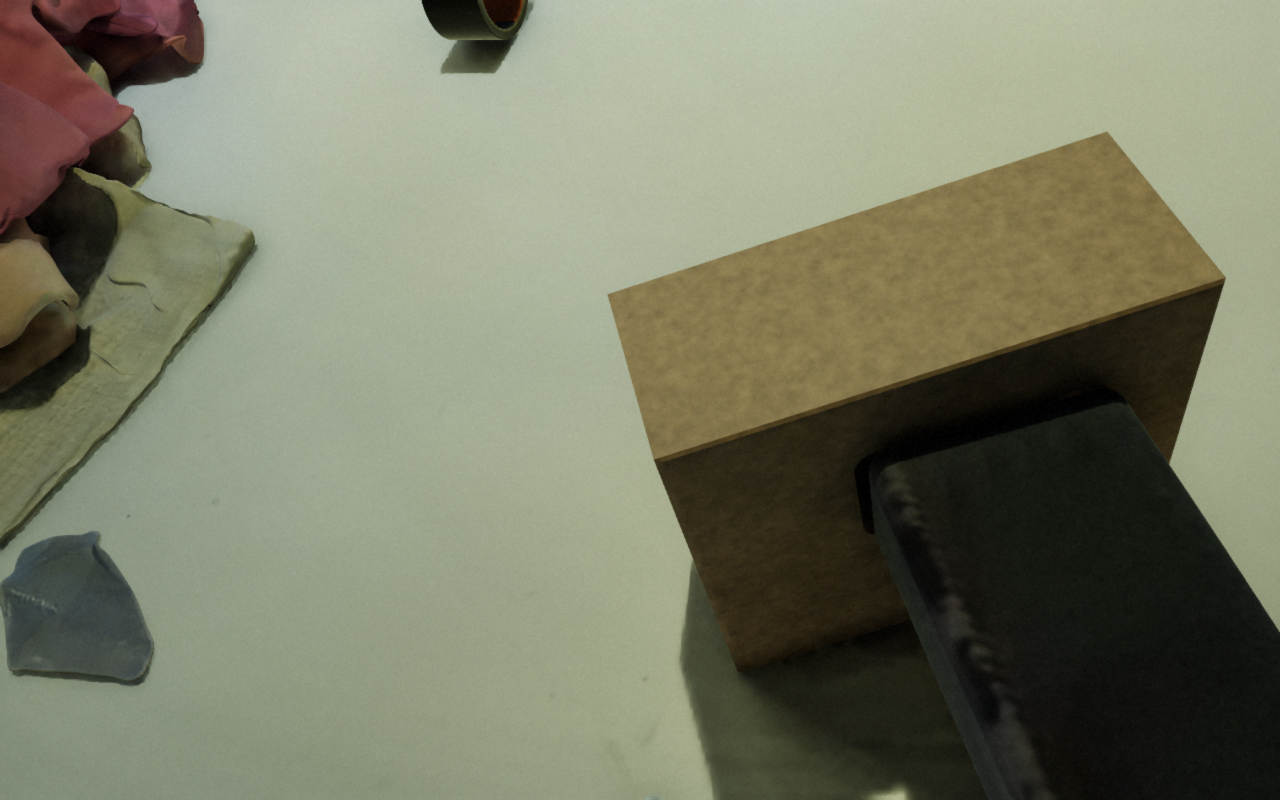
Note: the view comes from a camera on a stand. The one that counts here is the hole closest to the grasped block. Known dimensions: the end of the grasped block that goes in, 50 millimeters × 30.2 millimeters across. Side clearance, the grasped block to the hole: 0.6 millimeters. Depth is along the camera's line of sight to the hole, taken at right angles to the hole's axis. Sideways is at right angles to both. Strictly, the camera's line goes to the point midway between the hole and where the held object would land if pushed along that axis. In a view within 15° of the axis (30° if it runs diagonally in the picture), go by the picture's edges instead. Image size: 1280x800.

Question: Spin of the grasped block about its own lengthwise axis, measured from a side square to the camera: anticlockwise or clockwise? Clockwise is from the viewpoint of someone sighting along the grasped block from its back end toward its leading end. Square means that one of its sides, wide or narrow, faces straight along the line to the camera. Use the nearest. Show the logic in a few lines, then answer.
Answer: Across its leading end, its midline runs from (869, 488) to (1099, 417)
Square to the camera, that would run from (875, 504) to (1099, 398)
So it's rolled about 17° clockwise
Final answer: Clockwise

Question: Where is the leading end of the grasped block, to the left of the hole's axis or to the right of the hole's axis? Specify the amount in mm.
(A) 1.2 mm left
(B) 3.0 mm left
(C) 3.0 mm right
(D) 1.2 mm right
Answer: D

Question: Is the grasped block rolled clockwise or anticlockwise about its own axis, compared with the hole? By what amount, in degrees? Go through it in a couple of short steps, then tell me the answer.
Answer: Across its leading end, its midline runs from (869, 488) to (1099, 417)
Matched to the hole, that would run from (869, 489) to (1099, 415)
So it's rolled about 1° clockwise
Final answer: 1° clockwise

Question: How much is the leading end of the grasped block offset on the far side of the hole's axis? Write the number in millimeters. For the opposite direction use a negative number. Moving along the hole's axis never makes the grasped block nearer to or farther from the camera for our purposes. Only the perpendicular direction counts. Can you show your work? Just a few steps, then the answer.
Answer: Leading end at (984, 452), hole at (982, 463)
Gap along the axis ≈ 0.1 mm
Pushed straight in, it lands at (984, 452)
Its miss has a component of 8.8 px nearer to the camera
Scale that way ≈ 2.54 px/mm
Offset = 8.8 / 2.54 = 3.5 mm
Final answer: -3.5

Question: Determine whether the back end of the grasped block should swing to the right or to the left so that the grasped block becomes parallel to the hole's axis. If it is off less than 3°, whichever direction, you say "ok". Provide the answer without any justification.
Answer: ok

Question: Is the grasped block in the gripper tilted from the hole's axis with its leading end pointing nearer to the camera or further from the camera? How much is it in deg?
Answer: 1° nearer

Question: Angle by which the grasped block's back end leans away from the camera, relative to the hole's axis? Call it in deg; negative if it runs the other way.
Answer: +1
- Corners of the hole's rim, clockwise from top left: (852, 459), (1117, 375), (1098, 466), (863, 540)
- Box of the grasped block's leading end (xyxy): [867, 374, 1109, 522]
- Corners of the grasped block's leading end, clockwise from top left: (867, 449), (1109, 374), (1089, 455), (871, 522)
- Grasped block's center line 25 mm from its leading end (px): (1042, 562)
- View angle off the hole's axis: 61°
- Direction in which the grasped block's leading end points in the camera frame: [-0.22, -0.76, 0.62]
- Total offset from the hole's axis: 3.7 mm
